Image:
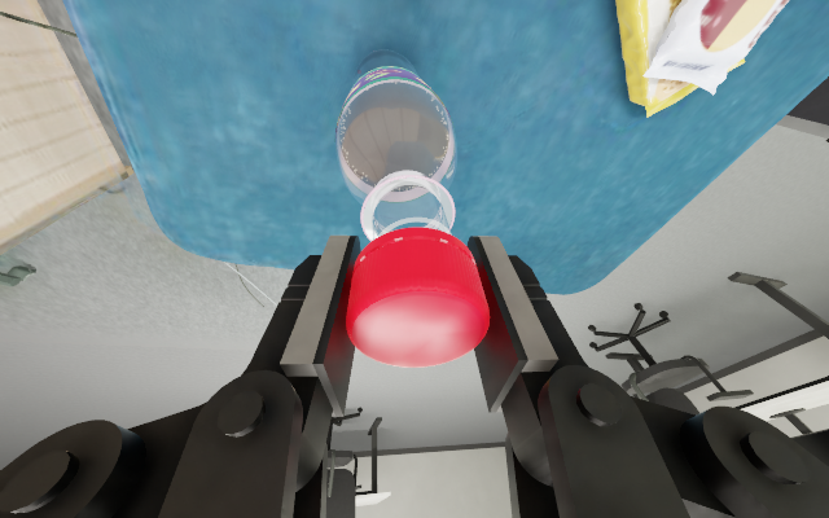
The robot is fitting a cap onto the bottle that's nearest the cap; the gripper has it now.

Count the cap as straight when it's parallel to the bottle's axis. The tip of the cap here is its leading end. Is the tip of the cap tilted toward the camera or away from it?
away

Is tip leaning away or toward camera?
away
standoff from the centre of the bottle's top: 14.5 mm
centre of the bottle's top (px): [414, 251]

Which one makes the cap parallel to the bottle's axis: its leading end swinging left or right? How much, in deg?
left, 3°
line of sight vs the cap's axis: 45°

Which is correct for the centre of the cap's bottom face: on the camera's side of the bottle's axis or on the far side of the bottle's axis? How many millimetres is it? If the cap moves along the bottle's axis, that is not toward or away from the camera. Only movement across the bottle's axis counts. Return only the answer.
camera's side, 4.2 mm

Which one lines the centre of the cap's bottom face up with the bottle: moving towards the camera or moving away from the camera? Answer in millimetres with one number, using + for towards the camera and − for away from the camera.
-4.2

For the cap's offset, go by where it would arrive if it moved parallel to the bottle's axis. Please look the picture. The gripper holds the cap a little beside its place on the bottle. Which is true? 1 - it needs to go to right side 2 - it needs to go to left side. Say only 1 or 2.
1
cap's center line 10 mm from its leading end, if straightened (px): [420, 309]
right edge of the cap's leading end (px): [475, 270]
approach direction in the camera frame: [-0.11, -0.68, 0.72]
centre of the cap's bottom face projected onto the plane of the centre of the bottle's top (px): [409, 241]
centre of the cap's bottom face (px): [415, 277]
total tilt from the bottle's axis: 5°
